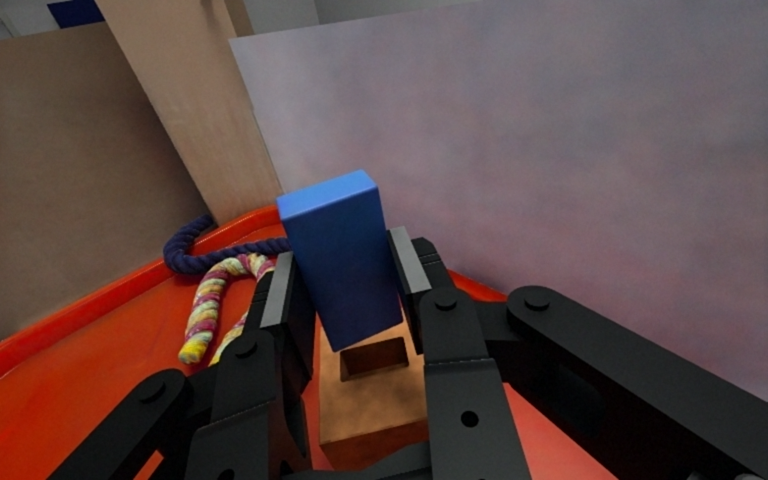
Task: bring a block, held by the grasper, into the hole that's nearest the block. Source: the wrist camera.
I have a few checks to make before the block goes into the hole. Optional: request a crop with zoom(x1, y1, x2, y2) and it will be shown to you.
zoom(220, 130, 570, 480)
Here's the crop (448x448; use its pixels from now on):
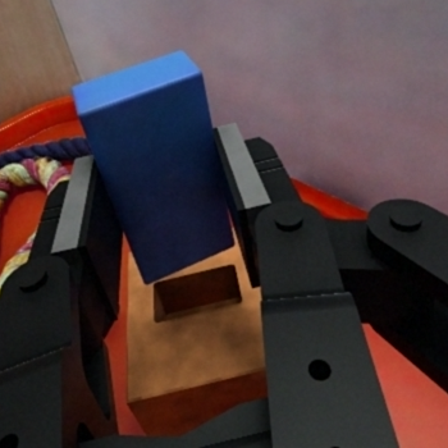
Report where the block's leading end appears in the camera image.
(184, 249)
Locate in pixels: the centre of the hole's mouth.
(196, 292)
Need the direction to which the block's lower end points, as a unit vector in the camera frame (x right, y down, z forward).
[0.17, 0.80, 0.57]
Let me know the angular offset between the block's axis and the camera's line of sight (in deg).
42
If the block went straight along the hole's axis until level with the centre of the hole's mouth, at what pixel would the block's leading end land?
(201, 304)
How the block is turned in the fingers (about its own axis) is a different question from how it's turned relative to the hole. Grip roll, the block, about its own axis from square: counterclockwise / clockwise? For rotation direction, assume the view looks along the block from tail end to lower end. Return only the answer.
counterclockwise
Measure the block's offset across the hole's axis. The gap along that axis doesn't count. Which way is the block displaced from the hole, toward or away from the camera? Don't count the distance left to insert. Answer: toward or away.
toward
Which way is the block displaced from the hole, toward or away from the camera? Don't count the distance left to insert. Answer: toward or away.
toward
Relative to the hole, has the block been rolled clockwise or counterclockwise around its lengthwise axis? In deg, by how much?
14° counterclockwise
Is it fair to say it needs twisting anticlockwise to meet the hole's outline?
No
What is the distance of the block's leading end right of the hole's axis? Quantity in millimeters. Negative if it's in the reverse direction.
+0.6
